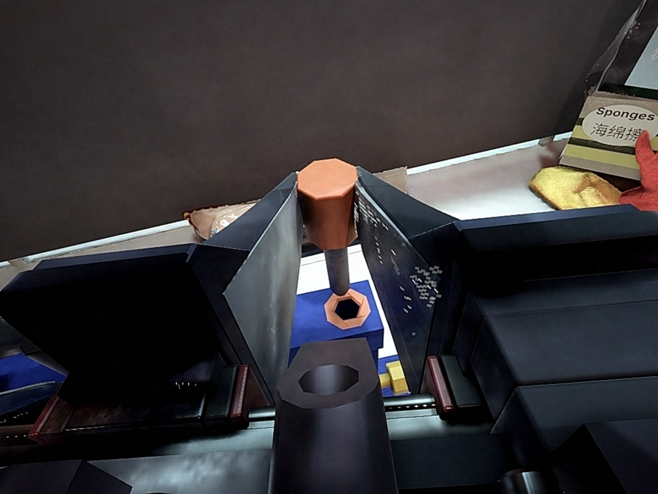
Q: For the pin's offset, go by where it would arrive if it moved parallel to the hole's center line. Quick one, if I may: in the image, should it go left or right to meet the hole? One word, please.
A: right
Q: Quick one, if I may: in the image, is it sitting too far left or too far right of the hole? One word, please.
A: left
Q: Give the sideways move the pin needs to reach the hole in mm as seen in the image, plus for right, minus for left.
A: +2 mm
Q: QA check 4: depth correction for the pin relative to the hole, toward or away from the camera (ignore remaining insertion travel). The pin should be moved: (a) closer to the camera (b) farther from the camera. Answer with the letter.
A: a
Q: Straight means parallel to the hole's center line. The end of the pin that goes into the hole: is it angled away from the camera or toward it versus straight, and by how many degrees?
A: Away from the camera, 3°
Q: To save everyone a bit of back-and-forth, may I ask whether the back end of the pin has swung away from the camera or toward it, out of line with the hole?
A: Toward
